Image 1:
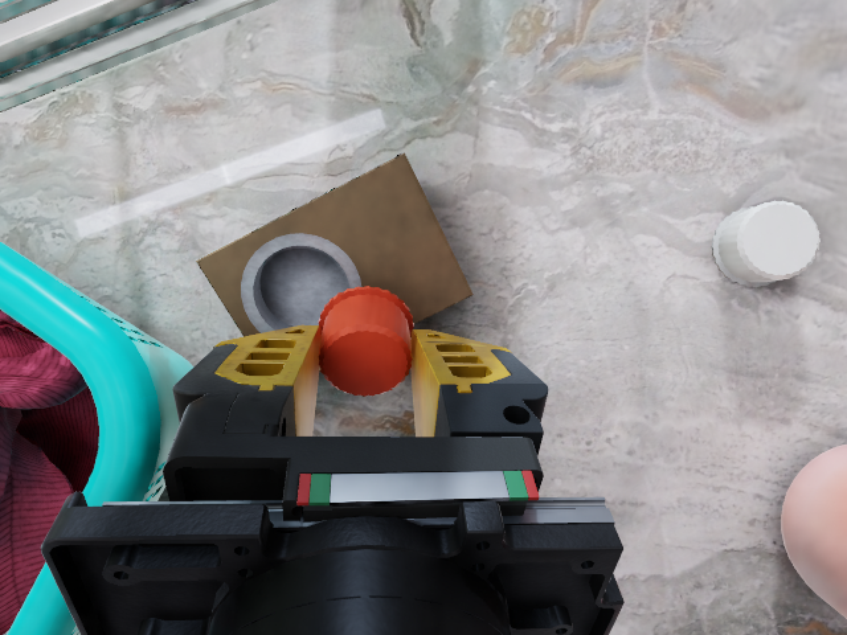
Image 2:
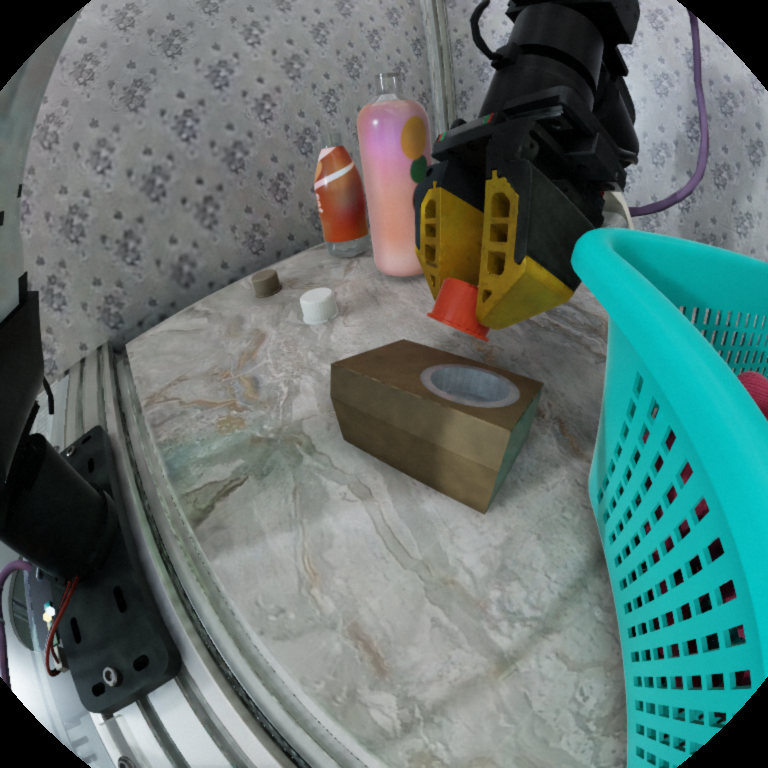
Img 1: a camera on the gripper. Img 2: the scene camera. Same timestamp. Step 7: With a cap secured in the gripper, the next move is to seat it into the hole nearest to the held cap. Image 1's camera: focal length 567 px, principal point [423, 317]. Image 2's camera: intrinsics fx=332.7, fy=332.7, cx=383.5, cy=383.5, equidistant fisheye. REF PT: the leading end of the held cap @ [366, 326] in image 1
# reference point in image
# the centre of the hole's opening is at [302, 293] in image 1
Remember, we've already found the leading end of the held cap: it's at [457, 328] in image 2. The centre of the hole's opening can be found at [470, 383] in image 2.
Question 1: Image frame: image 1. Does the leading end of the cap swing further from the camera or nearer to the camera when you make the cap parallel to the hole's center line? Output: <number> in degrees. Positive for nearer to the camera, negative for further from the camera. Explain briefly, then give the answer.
If it were straight, the cap would be seen about 17° from end-on
It's seen about 36° from end-on
Its tail end leans 36 - 17 = 19° further from the camera, so its leading end points nearer to the camera
Answer: -19

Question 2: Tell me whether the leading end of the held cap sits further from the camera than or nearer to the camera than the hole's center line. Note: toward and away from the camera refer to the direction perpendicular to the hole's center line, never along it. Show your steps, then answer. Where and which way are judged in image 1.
Image 1: leading end at [366, 326], hole at [302, 293]
Image 2: leading end at [457, 328], hole at [470, 383]
Let g be the gap along the axis, d the offset away from image 1's camera, and s the offset to the right in image 1
s ≈ 25.1 mm
In image 1 it looks 0.1 mm out along the axis: 0.27 g + 0.94 d - 0.21 s = 0.1
In image 2 it looks 24.6 mm out along the axis: 0.93 g + 0.17 d + 0.34 s = 24.6
Solving: g = 17.1 mm, d = 0.8 mm
Answer: further
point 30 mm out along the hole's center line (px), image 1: [290, 315]
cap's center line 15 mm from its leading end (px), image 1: [365, 353]
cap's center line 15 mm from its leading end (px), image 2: [469, 300]
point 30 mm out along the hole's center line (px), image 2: [482, 315]
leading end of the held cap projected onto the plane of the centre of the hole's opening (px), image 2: [452, 361]
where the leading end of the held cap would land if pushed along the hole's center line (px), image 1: [367, 312]

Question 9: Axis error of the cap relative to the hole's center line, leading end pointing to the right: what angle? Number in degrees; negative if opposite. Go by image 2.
-14

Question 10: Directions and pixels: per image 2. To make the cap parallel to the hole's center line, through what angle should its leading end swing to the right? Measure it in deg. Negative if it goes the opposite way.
14
